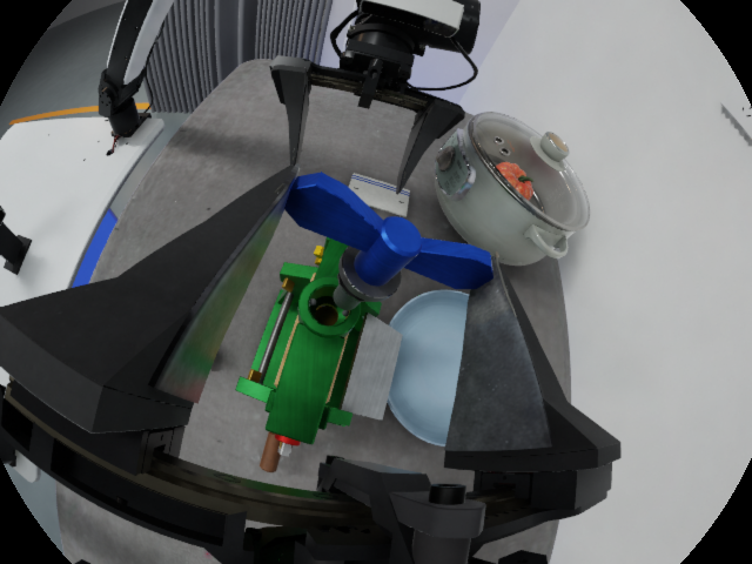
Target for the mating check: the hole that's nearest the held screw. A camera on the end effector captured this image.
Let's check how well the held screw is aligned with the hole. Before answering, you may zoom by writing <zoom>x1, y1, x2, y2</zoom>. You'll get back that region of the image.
<zoom>280, 240, 410, 370</zoom>
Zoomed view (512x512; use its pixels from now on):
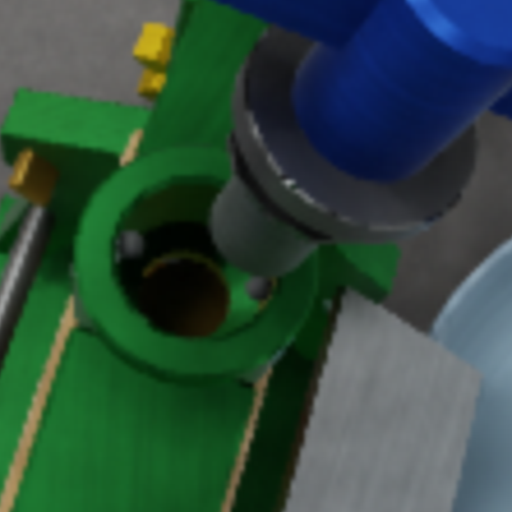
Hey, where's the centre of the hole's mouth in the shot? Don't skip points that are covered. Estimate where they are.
(197, 256)
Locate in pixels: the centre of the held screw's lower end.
(255, 233)
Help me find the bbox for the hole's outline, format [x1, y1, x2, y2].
[114, 179, 280, 338]
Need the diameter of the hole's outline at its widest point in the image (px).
167
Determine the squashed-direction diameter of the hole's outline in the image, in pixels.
156
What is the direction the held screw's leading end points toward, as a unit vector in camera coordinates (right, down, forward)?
[-0.43, 0.43, 0.79]
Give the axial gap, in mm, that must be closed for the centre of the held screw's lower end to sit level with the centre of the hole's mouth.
7.7 mm
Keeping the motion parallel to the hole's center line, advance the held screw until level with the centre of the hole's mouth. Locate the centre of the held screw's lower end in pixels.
(245, 254)
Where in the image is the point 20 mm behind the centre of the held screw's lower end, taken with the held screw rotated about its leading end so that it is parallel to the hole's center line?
(288, 167)
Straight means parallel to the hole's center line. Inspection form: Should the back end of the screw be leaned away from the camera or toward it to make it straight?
The back end should be leaned 7.9° toward the camera.
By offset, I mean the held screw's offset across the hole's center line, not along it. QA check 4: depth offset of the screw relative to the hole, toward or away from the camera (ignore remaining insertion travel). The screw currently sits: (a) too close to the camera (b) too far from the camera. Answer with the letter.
b
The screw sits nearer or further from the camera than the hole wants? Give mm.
Further, 2.7 mm.
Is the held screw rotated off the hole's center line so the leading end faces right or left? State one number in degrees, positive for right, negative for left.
-8.3
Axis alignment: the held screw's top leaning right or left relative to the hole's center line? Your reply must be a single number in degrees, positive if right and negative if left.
+8.3
